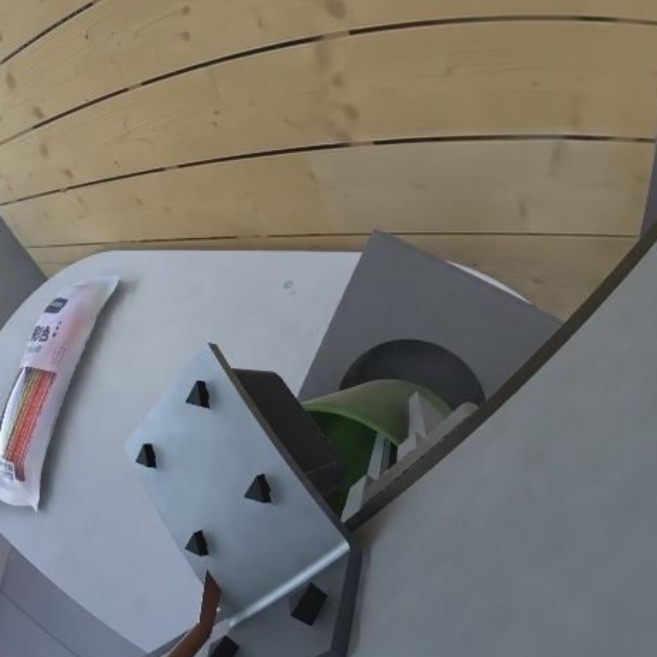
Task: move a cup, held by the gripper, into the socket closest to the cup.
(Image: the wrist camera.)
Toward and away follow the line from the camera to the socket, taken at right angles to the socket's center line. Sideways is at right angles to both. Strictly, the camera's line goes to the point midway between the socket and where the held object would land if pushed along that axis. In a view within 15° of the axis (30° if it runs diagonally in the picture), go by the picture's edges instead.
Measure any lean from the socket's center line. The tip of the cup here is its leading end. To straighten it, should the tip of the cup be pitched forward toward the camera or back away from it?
The tip should be pitched forward toward the camera.
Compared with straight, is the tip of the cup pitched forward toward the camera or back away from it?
The tip is pitched back away from the camera.
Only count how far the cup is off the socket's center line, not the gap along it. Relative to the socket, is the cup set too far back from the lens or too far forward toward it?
Too far back from the lens, 19.7 mm.
